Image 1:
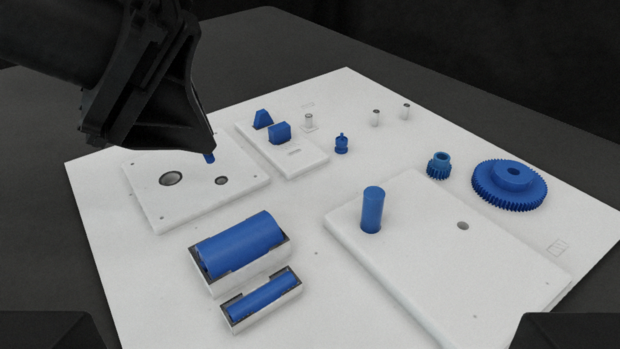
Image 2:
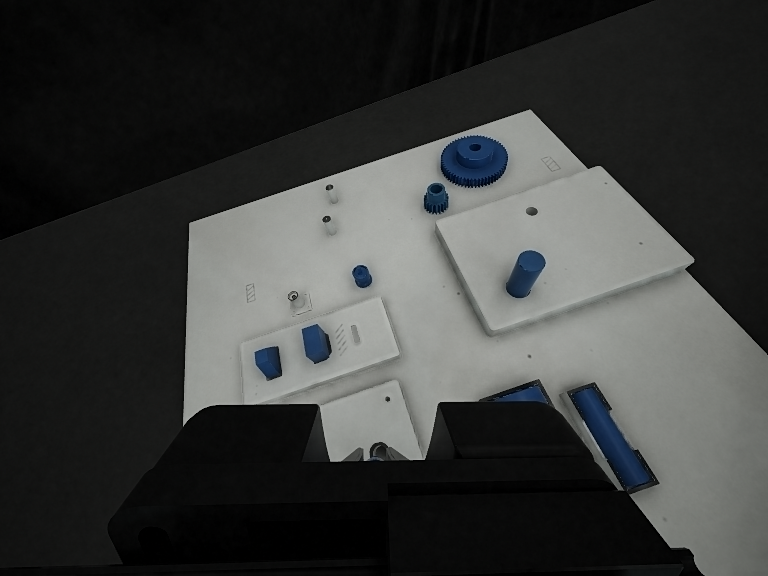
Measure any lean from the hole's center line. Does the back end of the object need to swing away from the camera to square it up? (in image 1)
Yes
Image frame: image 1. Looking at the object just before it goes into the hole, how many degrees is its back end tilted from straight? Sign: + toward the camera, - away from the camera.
+9.8°
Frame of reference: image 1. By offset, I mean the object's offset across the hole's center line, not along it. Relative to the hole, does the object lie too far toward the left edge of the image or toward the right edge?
It lies too far toward the left edge.
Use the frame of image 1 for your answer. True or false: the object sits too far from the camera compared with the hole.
False
